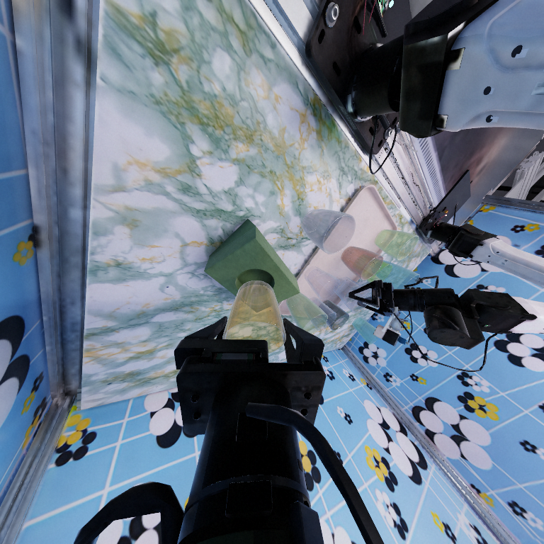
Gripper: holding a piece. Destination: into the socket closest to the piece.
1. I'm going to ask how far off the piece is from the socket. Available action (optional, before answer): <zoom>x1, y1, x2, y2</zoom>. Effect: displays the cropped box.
<zoom>210, 240, 320, 350</zoom>
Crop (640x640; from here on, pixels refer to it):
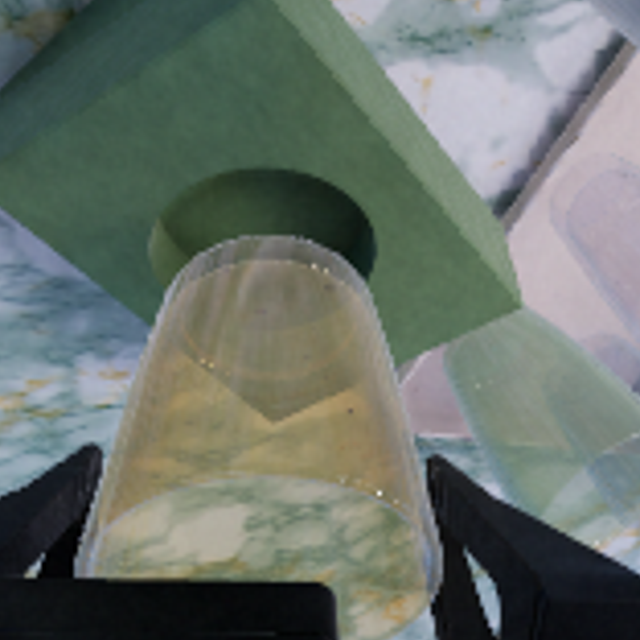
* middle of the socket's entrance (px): (264,255)
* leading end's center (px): (269,309)
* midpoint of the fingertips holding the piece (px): (267,474)
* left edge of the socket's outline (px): (149,255)
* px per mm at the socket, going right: 3.4
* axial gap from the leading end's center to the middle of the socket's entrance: 24 mm
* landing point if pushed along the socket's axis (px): (269,247)
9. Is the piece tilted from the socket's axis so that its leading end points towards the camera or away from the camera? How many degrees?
3° away
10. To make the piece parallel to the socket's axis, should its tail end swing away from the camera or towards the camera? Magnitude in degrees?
3° away
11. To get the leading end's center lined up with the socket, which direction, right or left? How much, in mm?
2 mm left
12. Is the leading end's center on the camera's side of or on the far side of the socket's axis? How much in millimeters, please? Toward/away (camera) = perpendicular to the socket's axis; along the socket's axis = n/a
3 mm to the camera's side
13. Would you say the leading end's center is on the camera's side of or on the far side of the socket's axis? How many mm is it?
3 mm to the camera's side
